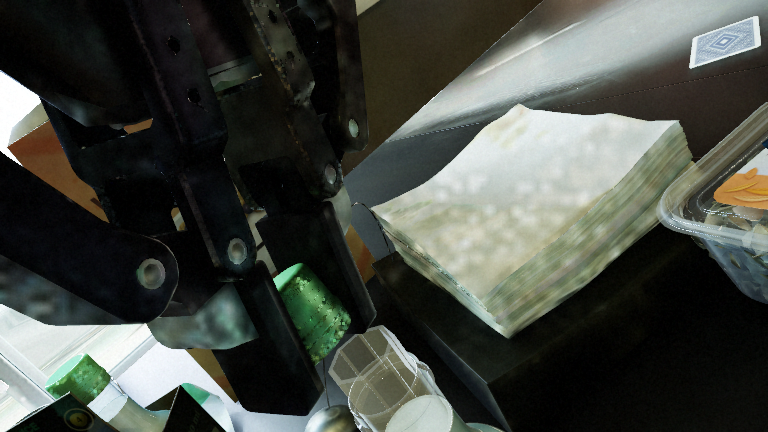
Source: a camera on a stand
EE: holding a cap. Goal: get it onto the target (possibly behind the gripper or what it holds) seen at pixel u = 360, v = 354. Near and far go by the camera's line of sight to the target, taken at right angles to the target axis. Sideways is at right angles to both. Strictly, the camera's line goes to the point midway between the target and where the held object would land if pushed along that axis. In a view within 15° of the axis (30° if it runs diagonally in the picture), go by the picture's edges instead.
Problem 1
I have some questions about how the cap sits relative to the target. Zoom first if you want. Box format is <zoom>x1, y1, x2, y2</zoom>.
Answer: <zoom>250, 242, 440, 432</zoom>
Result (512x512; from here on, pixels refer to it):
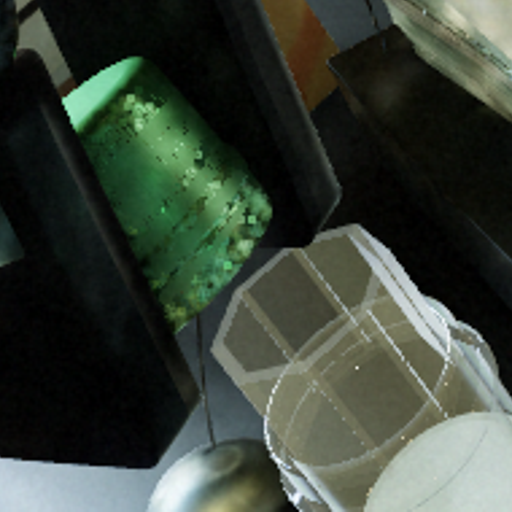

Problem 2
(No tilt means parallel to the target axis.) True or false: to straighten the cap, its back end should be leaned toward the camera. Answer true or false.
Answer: true

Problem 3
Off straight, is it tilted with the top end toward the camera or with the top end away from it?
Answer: Top away

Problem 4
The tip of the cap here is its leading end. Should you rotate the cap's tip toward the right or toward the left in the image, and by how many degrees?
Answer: Toward the left, 3°

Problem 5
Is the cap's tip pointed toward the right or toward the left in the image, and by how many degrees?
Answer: Toward the right, 3°
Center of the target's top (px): (298, 301)
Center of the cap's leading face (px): (174, 285)
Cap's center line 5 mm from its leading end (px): (141, 248)
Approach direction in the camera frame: [0.51, 0.78, 0.37]
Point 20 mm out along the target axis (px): (188, 157)
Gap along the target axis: 8.9 mm
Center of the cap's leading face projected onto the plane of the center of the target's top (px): (224, 347)
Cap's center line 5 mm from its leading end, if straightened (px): (145, 250)
